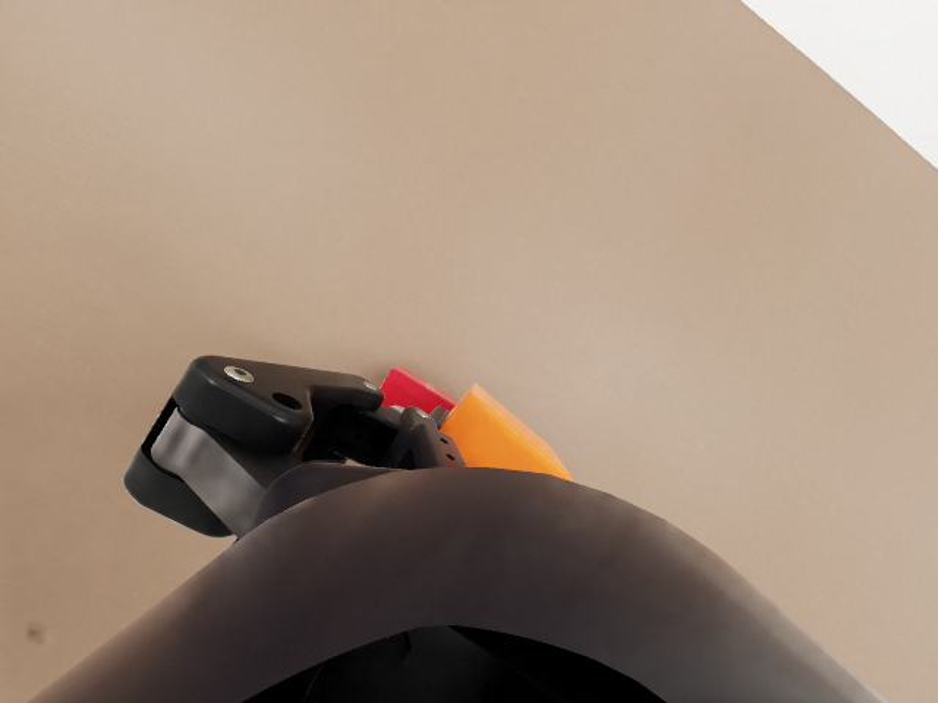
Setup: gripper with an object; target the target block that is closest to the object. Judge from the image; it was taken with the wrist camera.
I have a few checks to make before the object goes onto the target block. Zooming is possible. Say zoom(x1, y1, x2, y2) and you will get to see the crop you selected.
zoom(320, 273, 750, 703)
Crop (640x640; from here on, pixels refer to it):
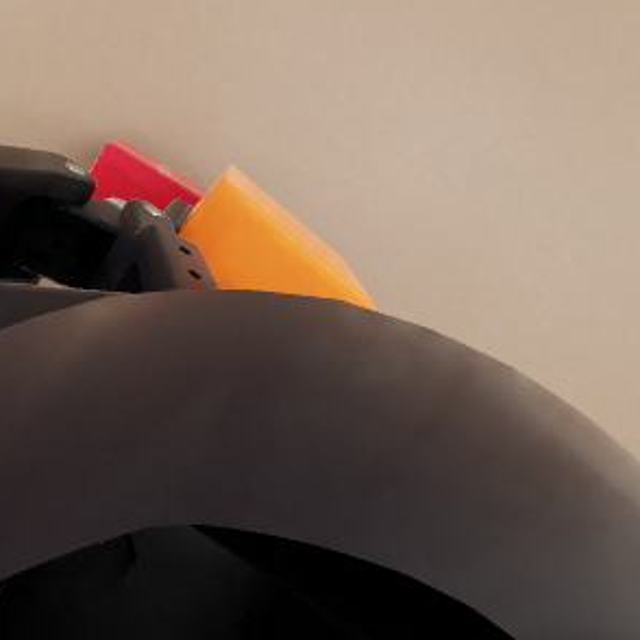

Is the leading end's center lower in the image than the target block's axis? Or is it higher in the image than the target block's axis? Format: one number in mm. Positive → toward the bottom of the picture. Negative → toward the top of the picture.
9.0

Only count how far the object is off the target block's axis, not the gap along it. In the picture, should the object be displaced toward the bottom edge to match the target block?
No

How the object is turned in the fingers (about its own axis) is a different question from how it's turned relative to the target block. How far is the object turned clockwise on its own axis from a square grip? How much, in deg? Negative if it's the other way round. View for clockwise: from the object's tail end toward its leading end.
8.1

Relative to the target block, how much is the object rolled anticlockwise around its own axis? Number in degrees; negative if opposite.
-8.5

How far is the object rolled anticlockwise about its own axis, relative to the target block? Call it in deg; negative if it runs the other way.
-8.5

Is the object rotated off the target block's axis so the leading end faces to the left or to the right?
Right
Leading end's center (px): [239, 266]
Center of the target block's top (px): [131, 237]
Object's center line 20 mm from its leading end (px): [238, 283]
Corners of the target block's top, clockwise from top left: [108, 140], [227, 212], [154, 333], [31, 262]
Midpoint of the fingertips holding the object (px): [242, 276]
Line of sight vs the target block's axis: 12.4 degrees
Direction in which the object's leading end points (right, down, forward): [0.05, 0.01, 1.00]

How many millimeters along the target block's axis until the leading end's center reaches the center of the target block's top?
Unclear when looking along the axis: about 0 to 14 mm. A side view would help.
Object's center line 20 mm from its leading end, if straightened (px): [249, 284]
